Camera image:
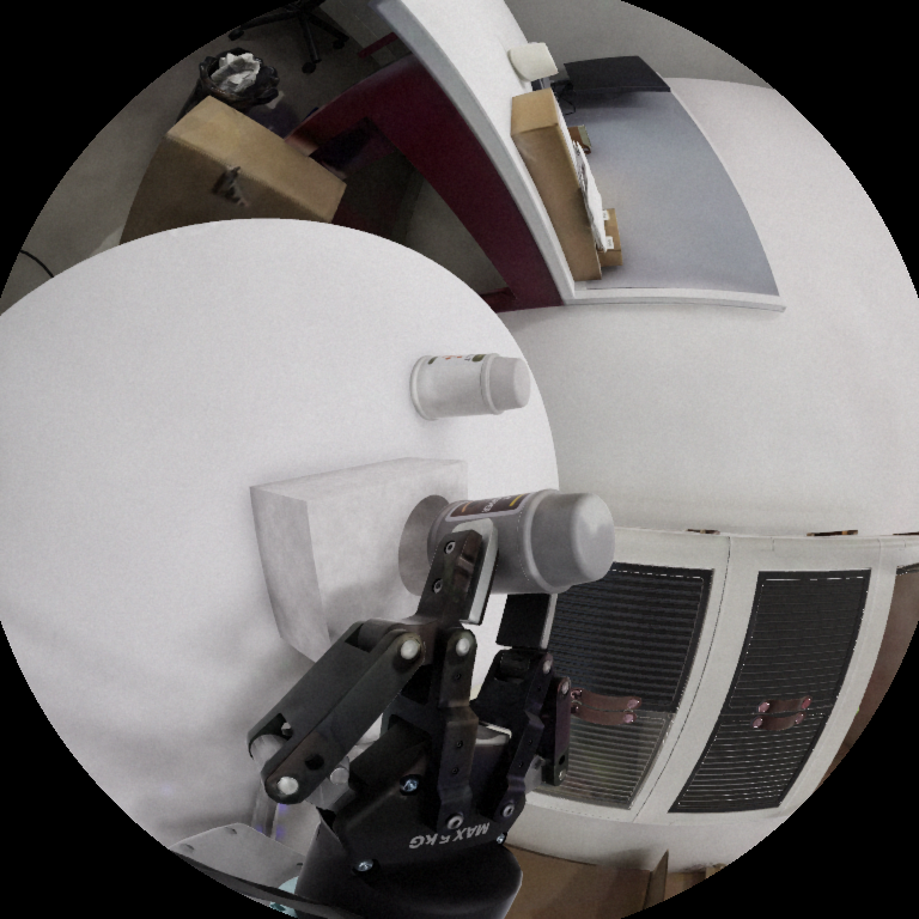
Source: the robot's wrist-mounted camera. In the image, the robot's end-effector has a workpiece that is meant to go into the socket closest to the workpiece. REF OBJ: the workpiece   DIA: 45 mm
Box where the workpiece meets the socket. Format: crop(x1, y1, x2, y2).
crop(360, 400, 690, 730)
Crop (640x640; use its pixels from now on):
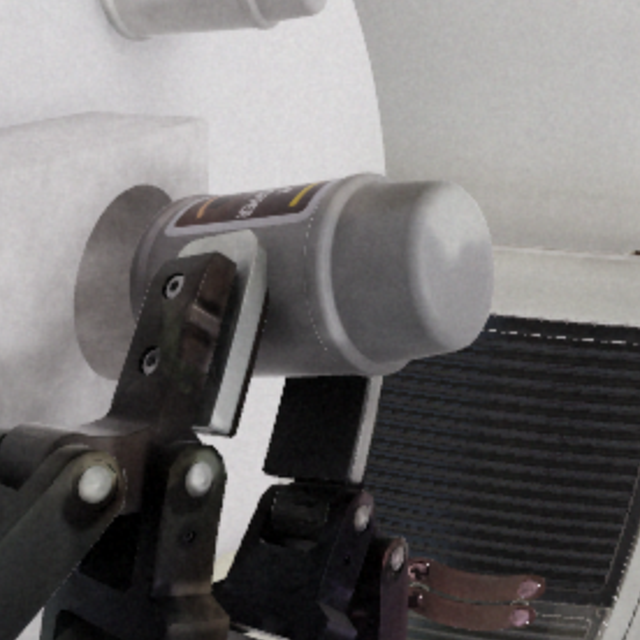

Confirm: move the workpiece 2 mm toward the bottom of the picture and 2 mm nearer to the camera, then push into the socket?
Not yet. Tilt the workpiece's tail end 8° toward the bottom of the picture and 25° further from the camera, pivoting on its leading end. Then make that move, and slide it straight in.

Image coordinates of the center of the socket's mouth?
[136, 283]

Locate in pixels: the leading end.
[204, 288]

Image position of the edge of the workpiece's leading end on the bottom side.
[194, 380]

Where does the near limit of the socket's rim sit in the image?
[77, 271]

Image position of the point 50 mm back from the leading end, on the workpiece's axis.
[379, 279]

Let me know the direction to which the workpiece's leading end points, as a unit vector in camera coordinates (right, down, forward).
[-0.63, 0.22, 0.74]

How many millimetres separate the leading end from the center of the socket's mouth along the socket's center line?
18 mm

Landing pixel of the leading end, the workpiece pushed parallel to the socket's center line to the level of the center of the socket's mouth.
[143, 275]

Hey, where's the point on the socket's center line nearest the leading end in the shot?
[199, 296]
